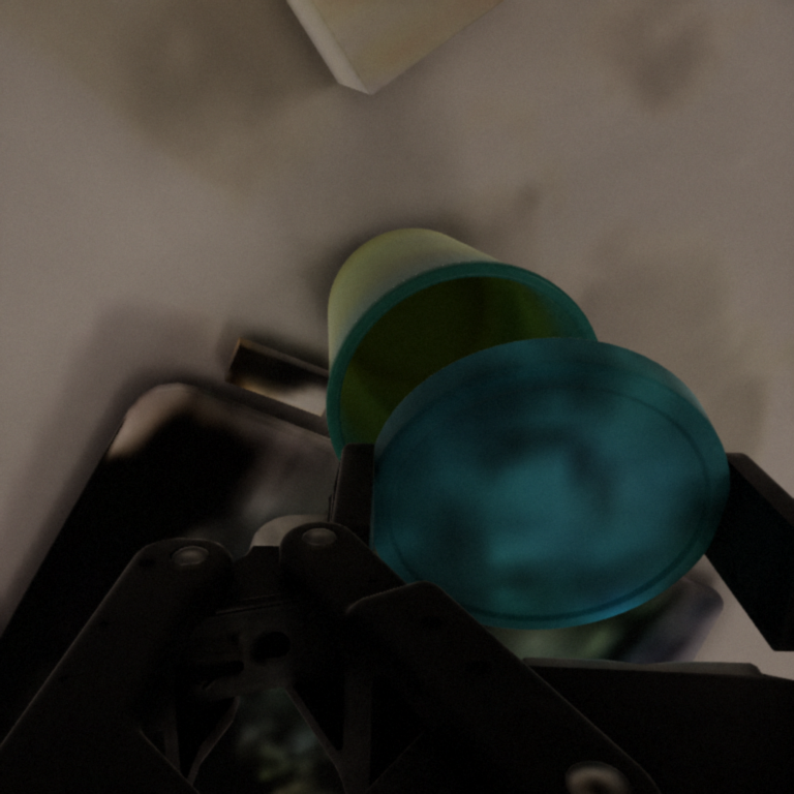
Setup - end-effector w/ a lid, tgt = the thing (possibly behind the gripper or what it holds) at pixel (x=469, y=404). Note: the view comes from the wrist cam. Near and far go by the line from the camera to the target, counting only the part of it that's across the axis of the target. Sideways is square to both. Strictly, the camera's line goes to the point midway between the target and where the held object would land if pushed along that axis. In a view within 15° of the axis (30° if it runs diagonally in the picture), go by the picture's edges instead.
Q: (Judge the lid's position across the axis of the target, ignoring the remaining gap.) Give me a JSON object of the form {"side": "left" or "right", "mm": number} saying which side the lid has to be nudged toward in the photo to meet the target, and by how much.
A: {"side": "left", "mm": 3}
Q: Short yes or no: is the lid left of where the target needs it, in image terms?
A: No
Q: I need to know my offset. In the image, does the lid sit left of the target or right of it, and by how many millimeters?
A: Right of it, 3 mm
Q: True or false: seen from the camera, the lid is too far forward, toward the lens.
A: False
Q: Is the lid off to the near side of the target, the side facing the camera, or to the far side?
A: far
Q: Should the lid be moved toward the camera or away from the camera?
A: toward the camera
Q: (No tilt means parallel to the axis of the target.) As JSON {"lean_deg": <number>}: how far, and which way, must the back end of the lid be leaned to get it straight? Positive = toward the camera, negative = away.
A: {"lean_deg": 3.5}
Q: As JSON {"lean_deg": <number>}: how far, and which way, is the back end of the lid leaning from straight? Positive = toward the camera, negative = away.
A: {"lean_deg": -3.5}
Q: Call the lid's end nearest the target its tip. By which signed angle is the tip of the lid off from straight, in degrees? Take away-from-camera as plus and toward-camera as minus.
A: -3.5°
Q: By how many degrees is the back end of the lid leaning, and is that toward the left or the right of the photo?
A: 15.1°, toward the left.
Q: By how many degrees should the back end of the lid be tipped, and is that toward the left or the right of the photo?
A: 15.1°, toward the right.
